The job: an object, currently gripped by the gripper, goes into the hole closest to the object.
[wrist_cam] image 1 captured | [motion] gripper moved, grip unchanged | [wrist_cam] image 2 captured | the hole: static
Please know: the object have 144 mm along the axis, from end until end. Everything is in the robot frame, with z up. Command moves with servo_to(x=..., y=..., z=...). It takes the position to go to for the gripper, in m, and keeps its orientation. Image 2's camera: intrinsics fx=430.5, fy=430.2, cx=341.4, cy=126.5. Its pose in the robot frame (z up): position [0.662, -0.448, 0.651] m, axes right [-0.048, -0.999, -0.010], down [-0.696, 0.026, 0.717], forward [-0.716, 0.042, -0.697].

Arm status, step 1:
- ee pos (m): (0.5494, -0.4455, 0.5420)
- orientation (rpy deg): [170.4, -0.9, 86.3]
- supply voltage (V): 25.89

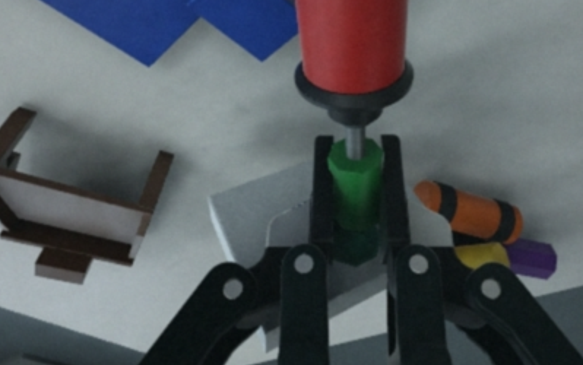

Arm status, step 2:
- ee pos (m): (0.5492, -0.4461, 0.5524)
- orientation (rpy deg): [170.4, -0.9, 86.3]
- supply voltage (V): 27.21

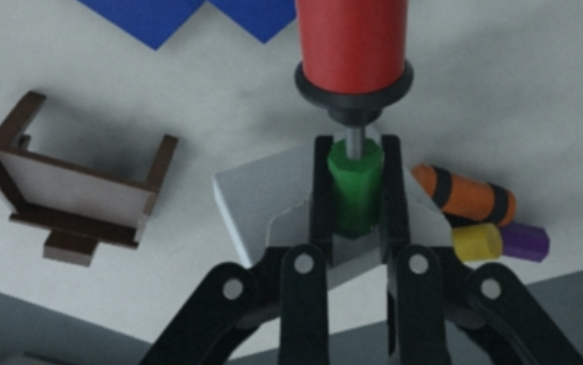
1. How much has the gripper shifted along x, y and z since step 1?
(-0.0002, -0.0006, 0.0104)
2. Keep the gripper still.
servo_to(x=0.5492, y=-0.4461, z=0.5524)
